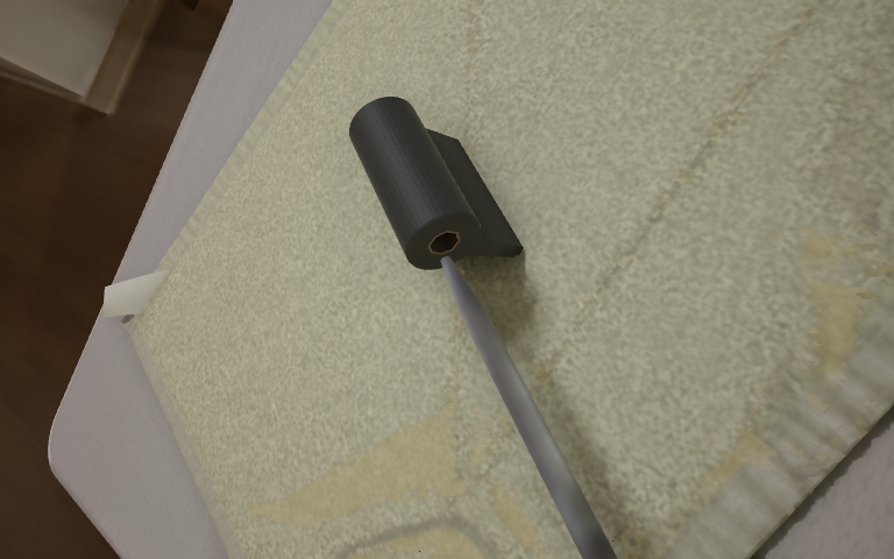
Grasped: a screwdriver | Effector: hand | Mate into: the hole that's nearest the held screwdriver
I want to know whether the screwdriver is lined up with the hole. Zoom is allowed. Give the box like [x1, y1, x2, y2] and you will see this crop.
[350, 170, 530, 350]
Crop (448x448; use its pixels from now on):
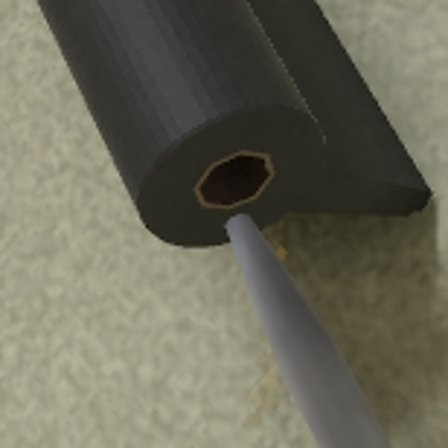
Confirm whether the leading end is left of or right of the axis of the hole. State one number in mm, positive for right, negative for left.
-2
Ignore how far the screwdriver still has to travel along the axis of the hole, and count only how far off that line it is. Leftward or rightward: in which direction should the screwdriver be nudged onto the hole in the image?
Rightward
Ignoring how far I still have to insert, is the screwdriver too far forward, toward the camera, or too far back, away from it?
It's too far forward.
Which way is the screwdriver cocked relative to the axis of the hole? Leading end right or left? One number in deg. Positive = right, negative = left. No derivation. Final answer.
0
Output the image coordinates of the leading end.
(236, 220)
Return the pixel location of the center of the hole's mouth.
(234, 181)
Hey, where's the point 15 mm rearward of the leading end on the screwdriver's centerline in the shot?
(293, 333)
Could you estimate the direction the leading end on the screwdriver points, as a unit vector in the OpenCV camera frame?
[-0.37, -0.75, 0.55]
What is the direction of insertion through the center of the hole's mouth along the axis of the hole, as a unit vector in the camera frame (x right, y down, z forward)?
[-0.38, -0.74, 0.55]
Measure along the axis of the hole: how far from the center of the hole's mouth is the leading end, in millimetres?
7 mm
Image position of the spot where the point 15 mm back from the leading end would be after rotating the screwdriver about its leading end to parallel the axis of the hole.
(294, 332)
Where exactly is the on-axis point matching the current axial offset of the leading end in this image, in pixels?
(260, 231)
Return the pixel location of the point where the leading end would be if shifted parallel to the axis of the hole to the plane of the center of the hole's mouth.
(209, 169)
